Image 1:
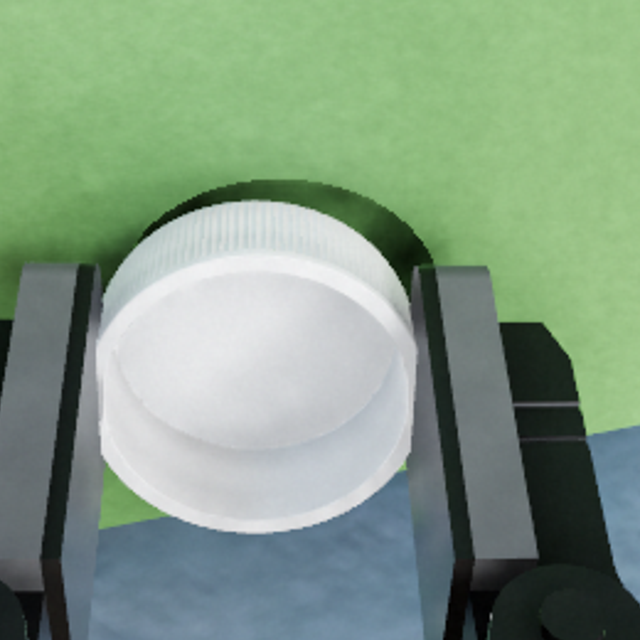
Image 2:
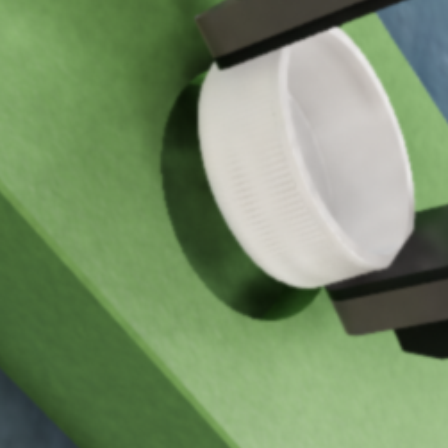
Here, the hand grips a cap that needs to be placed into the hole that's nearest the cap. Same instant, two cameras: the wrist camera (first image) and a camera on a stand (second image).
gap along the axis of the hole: 3 mm
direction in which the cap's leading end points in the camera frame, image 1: [-0.04, -0.55, 0.83]
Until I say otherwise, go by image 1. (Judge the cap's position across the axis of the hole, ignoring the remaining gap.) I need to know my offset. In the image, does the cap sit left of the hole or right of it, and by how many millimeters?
Left of it, 2 mm
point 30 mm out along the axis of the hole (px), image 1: [282, 533]
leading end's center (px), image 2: [263, 172]
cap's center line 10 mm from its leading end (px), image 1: [256, 383]
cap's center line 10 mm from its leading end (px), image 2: [330, 148]
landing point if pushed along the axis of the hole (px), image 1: [255, 307]
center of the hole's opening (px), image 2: [255, 193]
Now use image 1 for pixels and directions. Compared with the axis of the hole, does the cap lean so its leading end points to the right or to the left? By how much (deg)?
0 degrees
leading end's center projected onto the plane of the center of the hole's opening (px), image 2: [245, 177]
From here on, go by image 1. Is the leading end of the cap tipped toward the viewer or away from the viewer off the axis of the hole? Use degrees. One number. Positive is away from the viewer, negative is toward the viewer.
11
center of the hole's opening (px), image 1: [279, 305]
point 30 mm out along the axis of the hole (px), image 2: [447, 137]
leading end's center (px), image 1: [255, 327]
